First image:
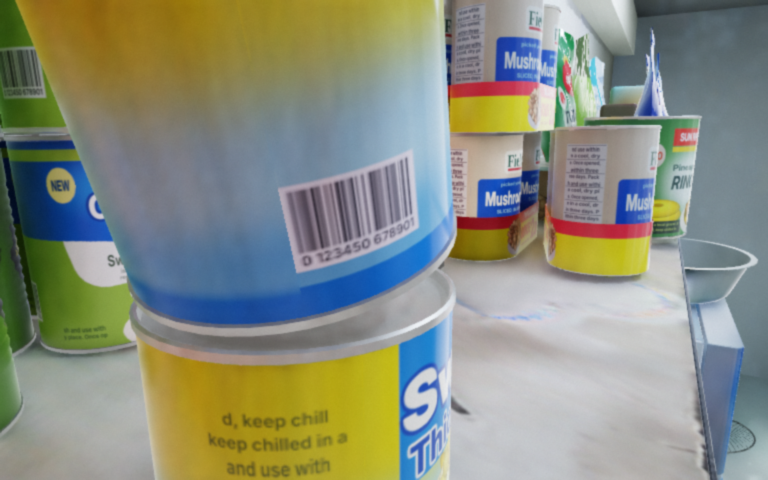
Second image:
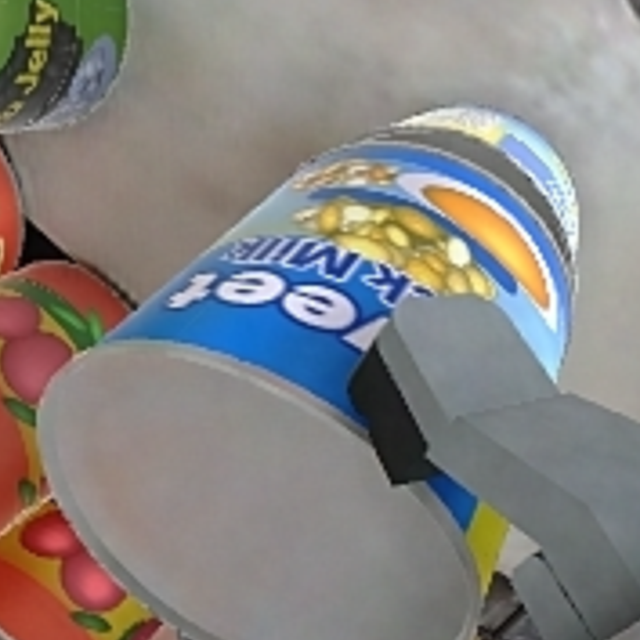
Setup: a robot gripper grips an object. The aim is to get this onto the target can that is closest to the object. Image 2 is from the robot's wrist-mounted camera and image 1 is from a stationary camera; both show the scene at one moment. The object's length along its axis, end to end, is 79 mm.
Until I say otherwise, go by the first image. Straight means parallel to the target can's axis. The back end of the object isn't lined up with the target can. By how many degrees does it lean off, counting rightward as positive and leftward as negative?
-8°
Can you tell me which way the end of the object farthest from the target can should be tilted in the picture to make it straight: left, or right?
Right
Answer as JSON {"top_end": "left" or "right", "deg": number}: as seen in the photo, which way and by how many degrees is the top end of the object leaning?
{"top_end": "left", "deg": 8}
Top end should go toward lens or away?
away
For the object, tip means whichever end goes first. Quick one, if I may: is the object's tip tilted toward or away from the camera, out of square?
Away
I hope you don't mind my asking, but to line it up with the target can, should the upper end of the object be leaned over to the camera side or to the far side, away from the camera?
Far side
